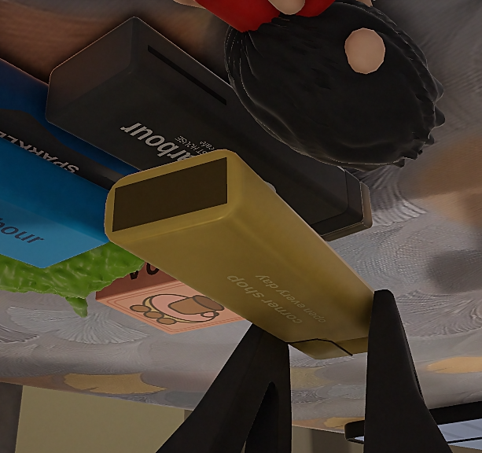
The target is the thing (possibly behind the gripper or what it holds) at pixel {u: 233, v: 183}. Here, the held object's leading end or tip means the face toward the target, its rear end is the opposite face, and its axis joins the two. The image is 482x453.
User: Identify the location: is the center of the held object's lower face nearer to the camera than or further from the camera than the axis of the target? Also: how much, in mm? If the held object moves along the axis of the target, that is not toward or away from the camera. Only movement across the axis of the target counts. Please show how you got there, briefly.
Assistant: Leading end at (280, 252), target at (233, 183)
Gap along the axis ≈ 17.8 mm
Pushed straight on, it lands at (276, 173)
Its miss has a component of 8.8 px nearer to the camera
Scale that way ≈ 2.41 px/mm
Offset = 8.8 / 2.41 = 3.7 mm
So: Nearer, 3.7 mm
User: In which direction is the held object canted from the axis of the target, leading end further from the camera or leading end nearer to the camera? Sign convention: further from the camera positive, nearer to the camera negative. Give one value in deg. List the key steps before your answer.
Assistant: If it were straight, the held object would be seen about 66° from end-on
It's seen about 67° from end-on
Its rear end leans 67 - 66 = 1° further from the camera, so its leading end points nearer to the camera
So: -1
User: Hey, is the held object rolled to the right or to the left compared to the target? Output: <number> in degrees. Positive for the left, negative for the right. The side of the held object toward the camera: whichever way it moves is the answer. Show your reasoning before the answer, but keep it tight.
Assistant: Across its leading end, its midline runs from (232, 262) to (331, 241)
Matched to the target, that would run from (238, 265) to (326, 237)
So it's rolled about 12° to the right
So: -12
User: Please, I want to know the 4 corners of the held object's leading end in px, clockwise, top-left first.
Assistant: (109, 176), (232, 141), (391, 301), (307, 315)
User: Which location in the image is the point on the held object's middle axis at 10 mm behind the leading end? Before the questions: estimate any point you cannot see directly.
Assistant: (282, 300)
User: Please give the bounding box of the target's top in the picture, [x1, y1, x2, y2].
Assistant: [53, 70, 366, 250]
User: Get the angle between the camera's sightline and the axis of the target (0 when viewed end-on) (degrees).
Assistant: 60°
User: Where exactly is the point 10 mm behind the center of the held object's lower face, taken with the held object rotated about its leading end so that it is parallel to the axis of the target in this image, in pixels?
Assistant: (282, 300)
